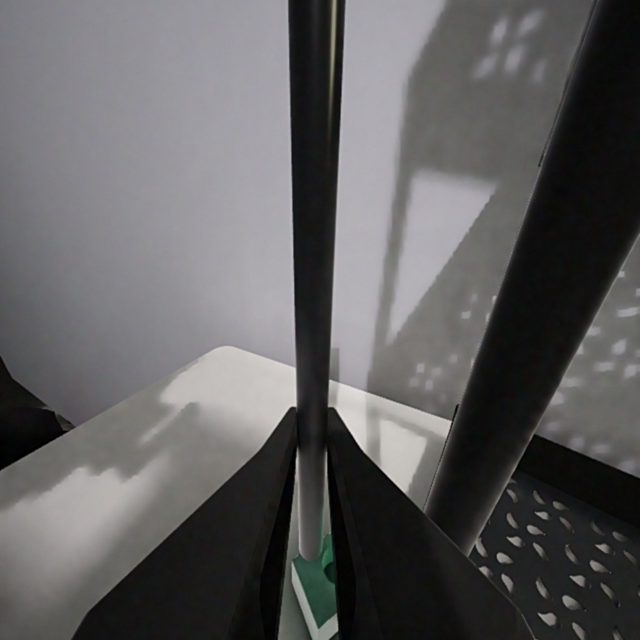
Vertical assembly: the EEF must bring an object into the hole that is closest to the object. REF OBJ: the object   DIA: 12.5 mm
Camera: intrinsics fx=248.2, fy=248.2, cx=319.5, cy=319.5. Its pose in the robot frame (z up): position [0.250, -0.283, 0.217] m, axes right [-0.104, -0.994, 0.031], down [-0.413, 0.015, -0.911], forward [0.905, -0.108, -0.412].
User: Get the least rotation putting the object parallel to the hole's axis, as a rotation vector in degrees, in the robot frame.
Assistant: [0, -1, 0]
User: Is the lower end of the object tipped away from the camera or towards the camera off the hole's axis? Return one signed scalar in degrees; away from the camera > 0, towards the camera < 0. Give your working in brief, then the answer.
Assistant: If it were straight, the object would be seen about 23° from end-on
It's seen about 25° from end-on
Its top leans 25 - 23 = 2° away from the camera, so its lower end points towards the camera
Answer: -2
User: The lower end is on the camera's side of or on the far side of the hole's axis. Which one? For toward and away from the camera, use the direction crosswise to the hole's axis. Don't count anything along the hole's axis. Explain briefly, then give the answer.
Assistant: Lower end at (310, 546), hole at (338, 563)
Gap along the axis ≈ 19.9 mm
Pushed straight in, it lands at (310, 565)
Its miss has a component of 6.2 px towards the camera
Scale that way ≈ 2.25 px/mm
Offset = 6.2 / 2.25 = 2.8 mm
Answer: Camera's side
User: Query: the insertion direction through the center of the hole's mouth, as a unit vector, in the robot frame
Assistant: [0.00, 0.00, -1.00]
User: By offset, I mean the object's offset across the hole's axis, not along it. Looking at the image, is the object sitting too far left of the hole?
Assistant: Yes
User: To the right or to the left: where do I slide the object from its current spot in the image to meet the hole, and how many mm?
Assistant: To the right, 16.0 mm
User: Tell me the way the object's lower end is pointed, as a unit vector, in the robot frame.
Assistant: [-0.03, -0.01, -1.00]
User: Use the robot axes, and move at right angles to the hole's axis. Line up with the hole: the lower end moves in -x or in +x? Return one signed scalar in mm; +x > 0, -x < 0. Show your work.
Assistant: Move right ≈ 16.0 mm, along [-0.22, -0.98, 0.00]
Move away from the camera ≈ 2.8 mm, along [0.98, -0.22, 0.00]
x: 16.0 × -0.22 + 2.8 × 0.98 = -0.8 mm
Answer: -0.8
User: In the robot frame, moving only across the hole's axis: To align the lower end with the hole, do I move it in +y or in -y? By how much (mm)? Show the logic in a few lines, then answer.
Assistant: Move right ≈ 16.0 mm, along [-0.22, -0.98, 0.00]
Move away from the camera ≈ 2.8 mm, along [0.98, -0.22, 0.00]
y: 16.0 × -0.98 + 2.8 × -0.22 = -16.3 mm
Answer: 16.3 mm -y
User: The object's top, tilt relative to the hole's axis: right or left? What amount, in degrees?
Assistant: 1° left
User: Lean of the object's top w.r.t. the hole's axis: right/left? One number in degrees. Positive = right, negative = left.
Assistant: -1
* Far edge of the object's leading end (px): (312, 533)
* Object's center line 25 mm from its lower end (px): (311, 518)
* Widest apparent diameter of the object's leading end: 28 px
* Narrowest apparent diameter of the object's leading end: 23 px
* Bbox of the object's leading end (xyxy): [299, 533, 322, 561]
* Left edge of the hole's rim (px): (322, 561)
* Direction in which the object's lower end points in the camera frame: [-0.02, 0.92, 0.39]
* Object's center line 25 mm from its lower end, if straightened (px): (311, 520)
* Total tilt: 2°
